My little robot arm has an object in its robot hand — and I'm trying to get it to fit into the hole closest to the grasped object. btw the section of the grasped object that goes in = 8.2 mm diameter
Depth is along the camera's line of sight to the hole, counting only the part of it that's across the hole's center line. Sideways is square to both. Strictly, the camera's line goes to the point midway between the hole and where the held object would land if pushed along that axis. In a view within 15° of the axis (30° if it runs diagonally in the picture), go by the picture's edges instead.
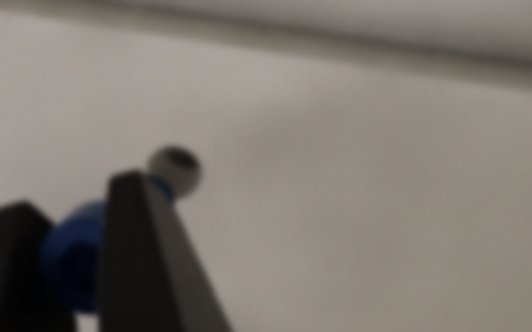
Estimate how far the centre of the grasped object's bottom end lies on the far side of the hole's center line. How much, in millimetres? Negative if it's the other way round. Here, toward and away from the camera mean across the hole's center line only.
-3

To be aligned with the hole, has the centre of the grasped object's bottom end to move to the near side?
No

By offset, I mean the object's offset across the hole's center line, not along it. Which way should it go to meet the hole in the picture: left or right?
Right

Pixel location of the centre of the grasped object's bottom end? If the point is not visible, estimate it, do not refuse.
[147, 200]

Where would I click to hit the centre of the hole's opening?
[173, 173]

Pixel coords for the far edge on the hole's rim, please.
[161, 195]

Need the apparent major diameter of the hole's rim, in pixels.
56

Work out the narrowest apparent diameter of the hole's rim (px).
51

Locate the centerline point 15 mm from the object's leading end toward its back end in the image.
[117, 234]

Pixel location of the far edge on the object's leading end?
[135, 223]

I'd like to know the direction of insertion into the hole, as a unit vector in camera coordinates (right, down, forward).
[0.28, -0.35, 0.89]

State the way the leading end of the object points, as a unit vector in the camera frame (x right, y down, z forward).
[0.34, -0.27, 0.90]

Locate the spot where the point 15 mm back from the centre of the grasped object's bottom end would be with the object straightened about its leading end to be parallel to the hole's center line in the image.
[124, 243]

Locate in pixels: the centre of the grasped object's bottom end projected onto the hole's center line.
[148, 220]

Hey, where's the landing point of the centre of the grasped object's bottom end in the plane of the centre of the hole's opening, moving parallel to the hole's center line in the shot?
[172, 155]
